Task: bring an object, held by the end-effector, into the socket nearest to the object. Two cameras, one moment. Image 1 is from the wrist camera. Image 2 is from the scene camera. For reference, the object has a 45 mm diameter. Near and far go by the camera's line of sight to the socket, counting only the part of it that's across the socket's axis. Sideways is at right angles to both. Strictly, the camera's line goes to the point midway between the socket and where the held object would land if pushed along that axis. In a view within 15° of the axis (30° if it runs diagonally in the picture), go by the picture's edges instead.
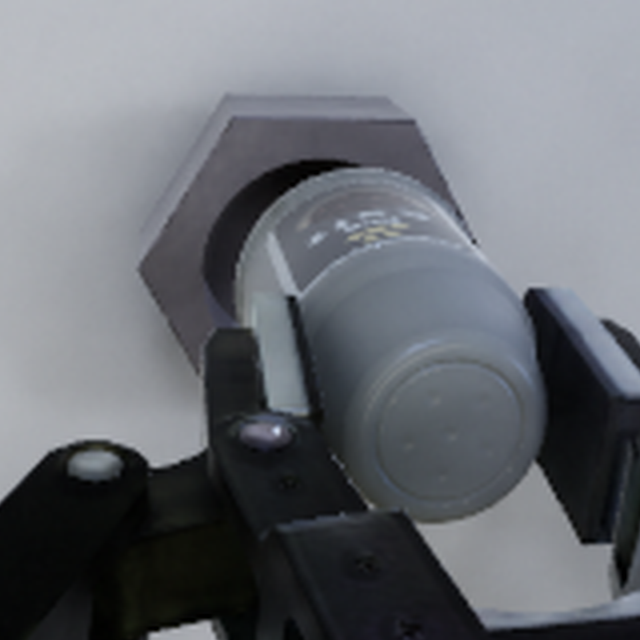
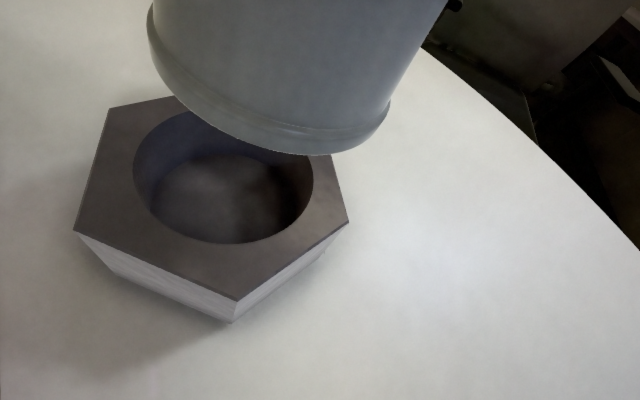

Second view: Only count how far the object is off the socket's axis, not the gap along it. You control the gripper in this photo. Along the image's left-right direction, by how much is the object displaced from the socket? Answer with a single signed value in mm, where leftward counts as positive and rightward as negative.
-7.8 mm
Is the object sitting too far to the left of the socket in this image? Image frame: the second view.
No
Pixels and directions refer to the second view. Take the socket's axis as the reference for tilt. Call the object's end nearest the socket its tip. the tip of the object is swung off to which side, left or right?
left
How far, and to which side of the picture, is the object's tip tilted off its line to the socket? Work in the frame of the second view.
3° to the left
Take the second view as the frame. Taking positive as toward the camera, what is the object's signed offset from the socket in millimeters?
+1.0 mm
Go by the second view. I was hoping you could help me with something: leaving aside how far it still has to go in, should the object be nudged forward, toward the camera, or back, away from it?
back
